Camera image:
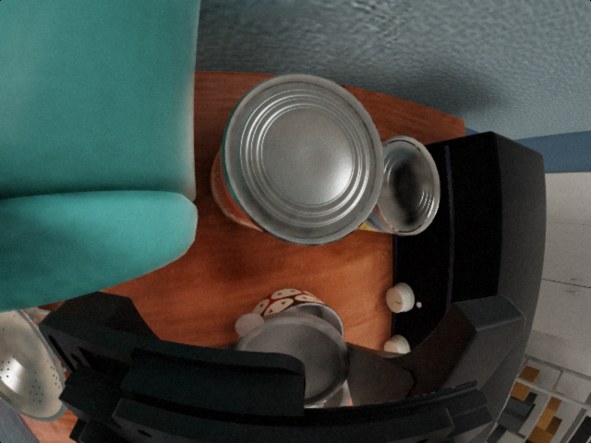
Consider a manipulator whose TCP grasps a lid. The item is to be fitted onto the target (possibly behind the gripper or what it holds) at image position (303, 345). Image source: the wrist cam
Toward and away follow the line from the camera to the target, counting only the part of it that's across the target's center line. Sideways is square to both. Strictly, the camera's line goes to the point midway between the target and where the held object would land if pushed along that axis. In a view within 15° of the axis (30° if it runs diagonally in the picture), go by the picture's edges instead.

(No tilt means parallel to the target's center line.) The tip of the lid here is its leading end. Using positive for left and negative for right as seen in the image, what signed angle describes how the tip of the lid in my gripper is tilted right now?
-19°
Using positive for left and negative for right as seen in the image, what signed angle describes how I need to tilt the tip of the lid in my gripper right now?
19°
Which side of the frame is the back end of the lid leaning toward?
Left
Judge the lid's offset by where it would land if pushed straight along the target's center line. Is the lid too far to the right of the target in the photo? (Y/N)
N
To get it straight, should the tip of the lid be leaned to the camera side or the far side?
Lean it 12° to the camera side.
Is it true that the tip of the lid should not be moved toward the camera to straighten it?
No
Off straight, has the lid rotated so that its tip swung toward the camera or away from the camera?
Away from the camera
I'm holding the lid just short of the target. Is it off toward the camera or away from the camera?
It's off toward the camera.
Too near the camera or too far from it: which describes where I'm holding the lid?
Too near the camera.
